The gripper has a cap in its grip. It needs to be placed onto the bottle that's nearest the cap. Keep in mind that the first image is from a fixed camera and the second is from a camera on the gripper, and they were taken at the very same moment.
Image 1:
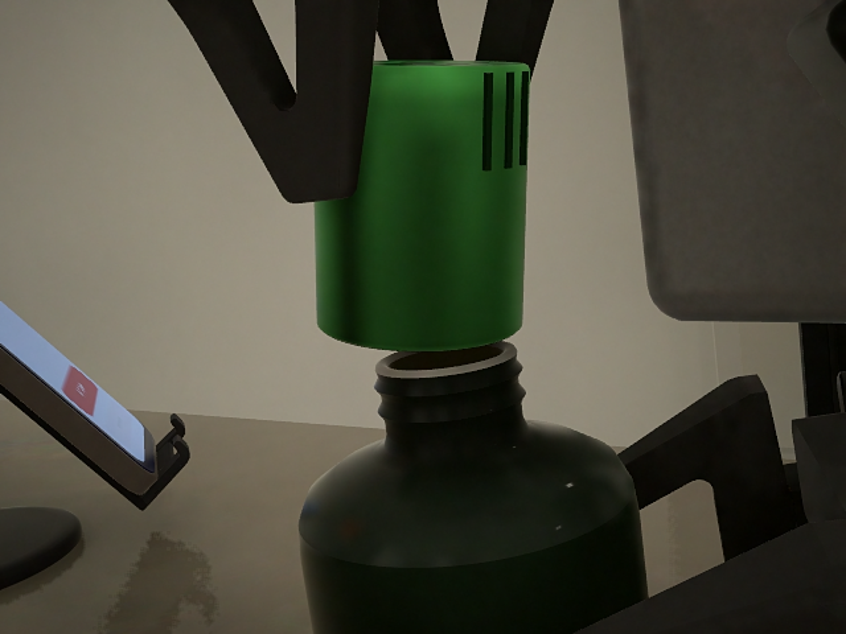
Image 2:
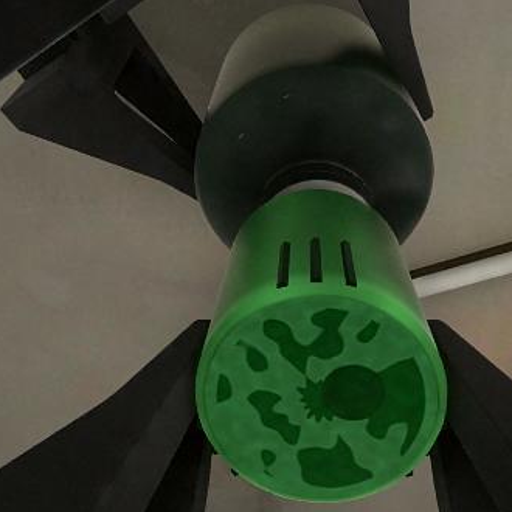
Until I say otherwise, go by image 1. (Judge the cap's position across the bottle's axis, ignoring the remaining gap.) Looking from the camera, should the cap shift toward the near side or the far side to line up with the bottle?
Near side
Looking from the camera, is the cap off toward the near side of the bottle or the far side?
Far side
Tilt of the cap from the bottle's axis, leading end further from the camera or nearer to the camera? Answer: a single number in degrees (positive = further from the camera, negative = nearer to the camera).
5.8
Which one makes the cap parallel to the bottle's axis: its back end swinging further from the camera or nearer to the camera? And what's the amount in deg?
further, 5.8°
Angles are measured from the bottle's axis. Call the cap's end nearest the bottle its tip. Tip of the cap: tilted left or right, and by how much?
Left by 7.8°
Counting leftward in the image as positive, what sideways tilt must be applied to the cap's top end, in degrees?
7.8°
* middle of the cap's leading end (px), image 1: x=419, y=322
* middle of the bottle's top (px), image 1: x=445, y=354
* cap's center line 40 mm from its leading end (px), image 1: x=420, y=94
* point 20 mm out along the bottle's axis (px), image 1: x=429, y=241
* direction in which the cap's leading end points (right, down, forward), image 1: [0.00, 0.96, 0.26]
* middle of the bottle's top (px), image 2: x=316, y=234
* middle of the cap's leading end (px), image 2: x=315, y=270
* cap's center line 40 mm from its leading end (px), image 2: x=319, y=381
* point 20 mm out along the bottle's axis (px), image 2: x=320, y=290
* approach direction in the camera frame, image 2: [0.04, -0.43, 0.90]
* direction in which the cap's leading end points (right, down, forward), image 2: [0.06, -0.27, 0.96]
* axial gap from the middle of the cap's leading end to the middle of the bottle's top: 5.4 mm
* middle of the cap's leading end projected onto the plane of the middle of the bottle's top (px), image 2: x=314, y=256
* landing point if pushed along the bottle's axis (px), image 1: x=423, y=352
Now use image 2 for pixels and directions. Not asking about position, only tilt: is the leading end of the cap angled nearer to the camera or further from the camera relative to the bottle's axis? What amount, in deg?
further, 9.7°
